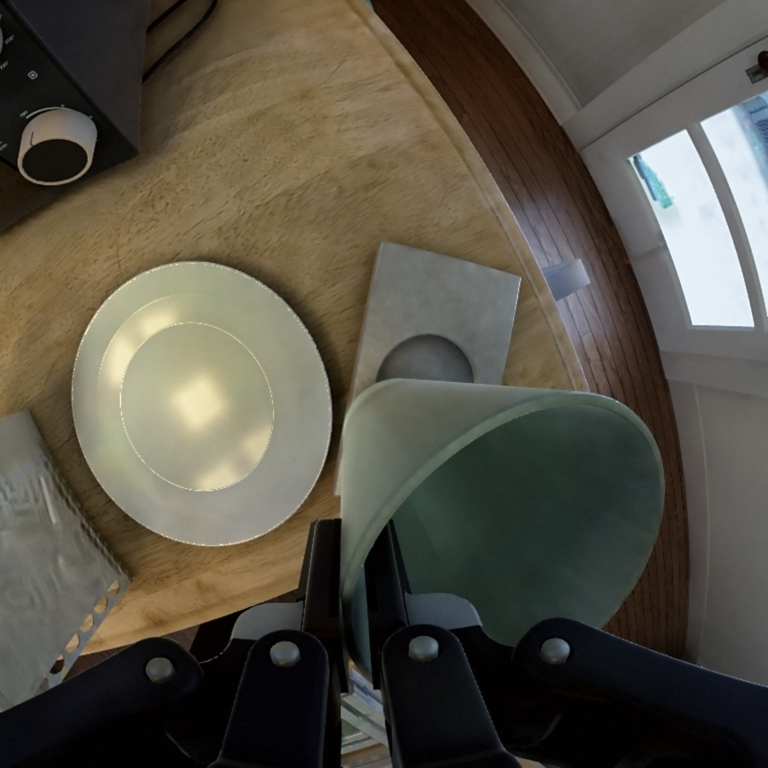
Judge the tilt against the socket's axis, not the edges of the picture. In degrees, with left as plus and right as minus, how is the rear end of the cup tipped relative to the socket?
-6°
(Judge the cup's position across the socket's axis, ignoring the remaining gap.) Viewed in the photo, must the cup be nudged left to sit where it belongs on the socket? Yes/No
No
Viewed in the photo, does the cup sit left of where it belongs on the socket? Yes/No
Yes
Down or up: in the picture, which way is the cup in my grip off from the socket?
down
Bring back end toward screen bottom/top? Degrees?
Toward screen top, 2°
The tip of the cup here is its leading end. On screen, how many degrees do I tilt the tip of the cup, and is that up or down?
2°, down
